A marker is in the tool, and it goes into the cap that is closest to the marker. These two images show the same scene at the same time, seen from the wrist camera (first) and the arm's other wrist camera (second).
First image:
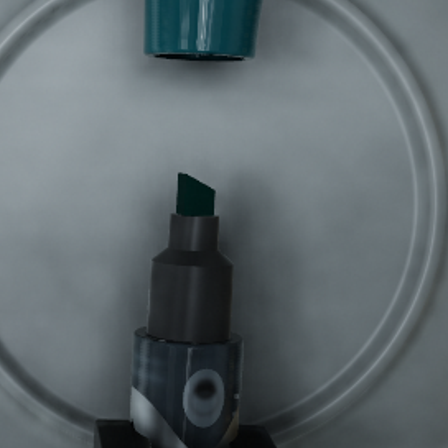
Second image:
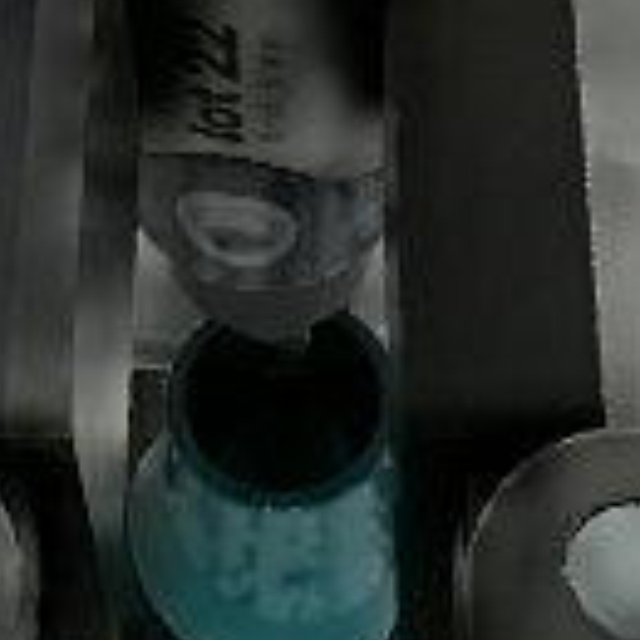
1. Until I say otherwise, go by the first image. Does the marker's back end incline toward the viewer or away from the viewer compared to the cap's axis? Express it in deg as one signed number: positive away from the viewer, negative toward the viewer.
-0.3
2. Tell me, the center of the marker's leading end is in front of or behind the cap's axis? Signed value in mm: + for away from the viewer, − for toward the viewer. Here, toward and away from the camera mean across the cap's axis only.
-2.0
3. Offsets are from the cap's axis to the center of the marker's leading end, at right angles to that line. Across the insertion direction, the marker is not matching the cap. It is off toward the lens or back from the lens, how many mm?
Toward the lens, 2.0 mm.
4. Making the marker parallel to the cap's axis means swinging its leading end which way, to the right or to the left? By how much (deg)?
right, 0.5°
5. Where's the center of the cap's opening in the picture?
(198, 57)
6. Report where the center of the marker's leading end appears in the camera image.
(191, 173)
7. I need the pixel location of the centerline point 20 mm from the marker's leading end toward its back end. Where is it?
(184, 306)
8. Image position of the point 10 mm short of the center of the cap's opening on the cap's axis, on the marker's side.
(194, 125)
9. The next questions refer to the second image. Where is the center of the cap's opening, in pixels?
(282, 398)
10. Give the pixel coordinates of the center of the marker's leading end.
(286, 327)
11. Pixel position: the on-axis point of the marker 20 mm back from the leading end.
(281, 189)
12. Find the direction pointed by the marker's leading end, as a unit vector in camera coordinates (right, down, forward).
[-0.01, 0.48, 0.88]
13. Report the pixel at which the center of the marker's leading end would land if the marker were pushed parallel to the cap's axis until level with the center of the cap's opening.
(287, 425)
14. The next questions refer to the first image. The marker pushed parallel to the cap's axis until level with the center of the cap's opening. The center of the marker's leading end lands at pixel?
(199, 56)
